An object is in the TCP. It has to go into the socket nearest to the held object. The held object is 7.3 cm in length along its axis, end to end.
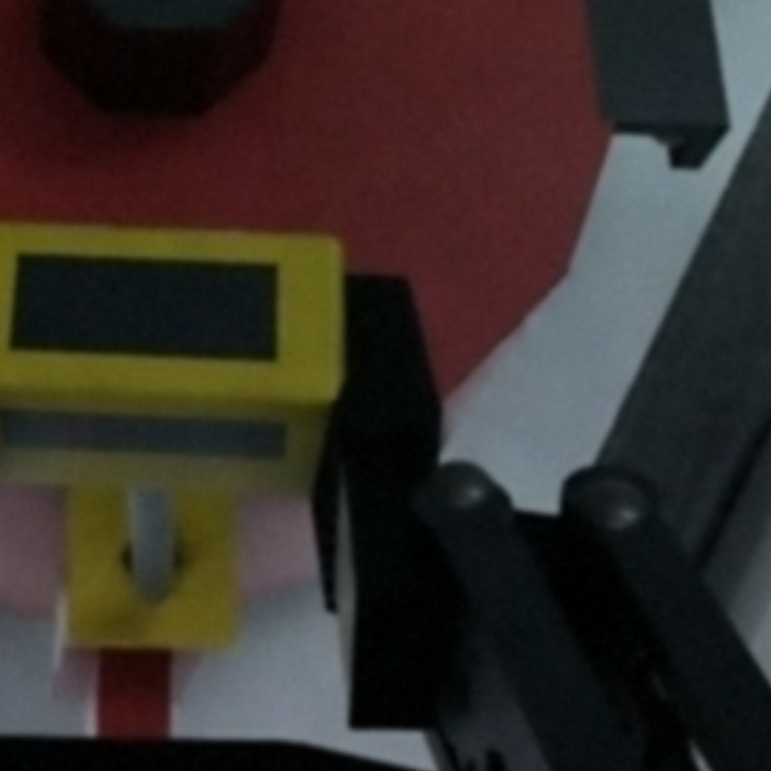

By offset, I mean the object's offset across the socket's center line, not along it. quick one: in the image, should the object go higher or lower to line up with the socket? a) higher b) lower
a
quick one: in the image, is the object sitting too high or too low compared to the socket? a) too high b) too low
b
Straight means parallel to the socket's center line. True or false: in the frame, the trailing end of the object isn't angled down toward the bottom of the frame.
True
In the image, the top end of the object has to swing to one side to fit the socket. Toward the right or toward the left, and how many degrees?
Toward the right, 5°
